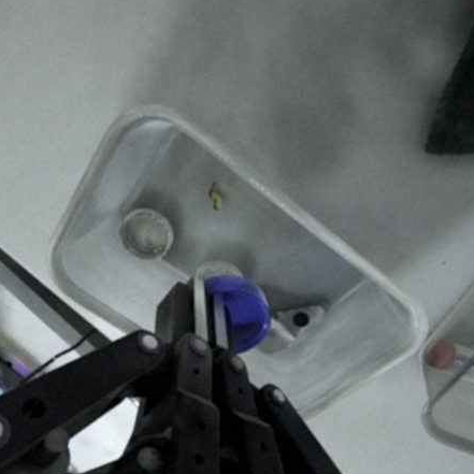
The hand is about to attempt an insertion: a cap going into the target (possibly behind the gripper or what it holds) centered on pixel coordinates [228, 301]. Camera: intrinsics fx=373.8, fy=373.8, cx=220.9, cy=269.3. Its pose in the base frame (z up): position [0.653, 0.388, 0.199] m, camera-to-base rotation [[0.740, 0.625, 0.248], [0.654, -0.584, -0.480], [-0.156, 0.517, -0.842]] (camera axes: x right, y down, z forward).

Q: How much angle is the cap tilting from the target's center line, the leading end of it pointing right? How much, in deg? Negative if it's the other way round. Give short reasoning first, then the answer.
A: Leading end at [224, 308]
10 mm back along its center line: [225, 323]
If it were straight, that would be at [220, 322]
The difference has a component of 5.4 px right
At about 2.25 px/mm, that's 5.4 / 2.25 = 2.4 mm
Its tail end leans asin(2.4 / 10) = 14° that way, so its leading end points left
=> -14
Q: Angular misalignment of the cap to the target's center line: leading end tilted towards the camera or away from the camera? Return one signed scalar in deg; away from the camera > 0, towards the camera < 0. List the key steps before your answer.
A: Leading end at [224, 308]
10 mm back along its center line: [225, 323]
If it were straight, that would be at [220, 322]
The difference has a component of 0.6 px away from the camera
At about 1.72 px/mm, that's 0.6 / 1.72 = 0.3 mm
Its tail end leans asin(0.3 / 10) = 2° that way, so its leading end points towards the camera
=> -2
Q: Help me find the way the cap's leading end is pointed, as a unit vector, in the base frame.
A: [-0.22, -0.09, -0.97]
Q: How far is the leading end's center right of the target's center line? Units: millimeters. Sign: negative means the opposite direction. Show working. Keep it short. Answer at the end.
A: Leading end at [224, 308], target at [228, 301]
Gap along the axis ≈ 7.6 mm
Pushed straight in, it lands at [226, 299]
Its miss has a component of 2.9 px left
Scale that way ≈ 2.06 px/mm
Offset = 2.9 / 2.06 = 1.4 mm
=> -1.4
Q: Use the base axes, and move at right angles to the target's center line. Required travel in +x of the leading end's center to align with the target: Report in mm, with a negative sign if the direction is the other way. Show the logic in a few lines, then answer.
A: Move right ≈ 1.4 mm, along [0.86, 0.52, 0.00]
Move away from the camera ≈ 0.9 mm, along [0.52, -0.86, 0.00]
x: 1.4 × 0.86 + 0.9 × 0.52 = 1.7 mm
=> 1.7
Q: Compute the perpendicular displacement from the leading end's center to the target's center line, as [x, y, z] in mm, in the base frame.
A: [1.7, -0.1, 0.0]
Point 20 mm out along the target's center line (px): [222, 327]
